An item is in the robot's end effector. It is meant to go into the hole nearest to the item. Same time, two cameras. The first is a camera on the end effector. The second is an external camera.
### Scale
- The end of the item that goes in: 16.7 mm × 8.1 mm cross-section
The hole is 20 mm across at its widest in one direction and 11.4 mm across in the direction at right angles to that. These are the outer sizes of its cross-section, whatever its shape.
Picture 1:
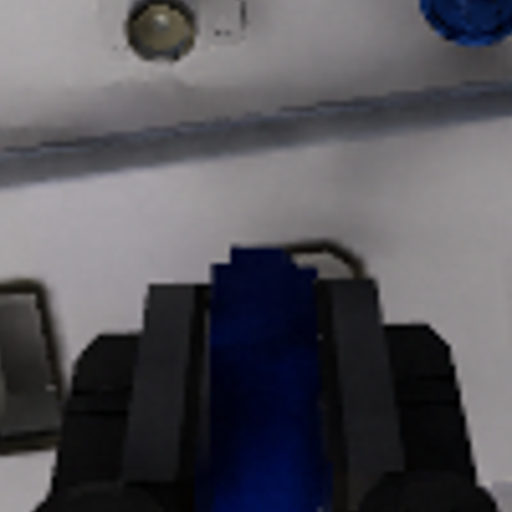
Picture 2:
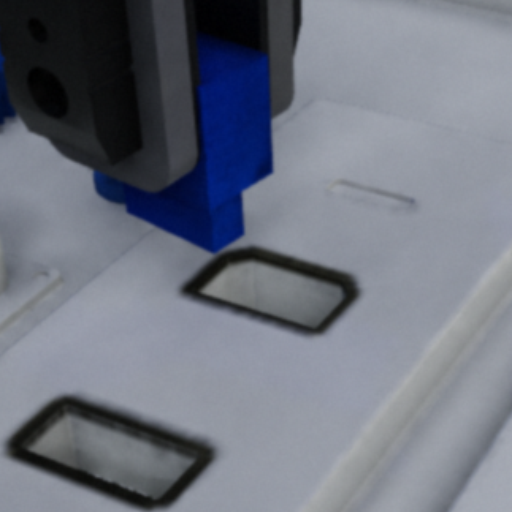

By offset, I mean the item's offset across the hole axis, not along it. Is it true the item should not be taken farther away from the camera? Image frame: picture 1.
No
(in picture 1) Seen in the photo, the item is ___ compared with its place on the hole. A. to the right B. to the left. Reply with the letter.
B
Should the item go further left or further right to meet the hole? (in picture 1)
right
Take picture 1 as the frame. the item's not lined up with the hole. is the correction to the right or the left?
to the right
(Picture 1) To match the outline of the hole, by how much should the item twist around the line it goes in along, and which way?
Anticlockwise, 10.2°.
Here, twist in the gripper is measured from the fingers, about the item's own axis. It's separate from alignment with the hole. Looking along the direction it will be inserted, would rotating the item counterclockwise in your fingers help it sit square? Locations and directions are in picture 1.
Yes
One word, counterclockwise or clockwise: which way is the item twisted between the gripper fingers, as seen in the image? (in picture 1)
clockwise
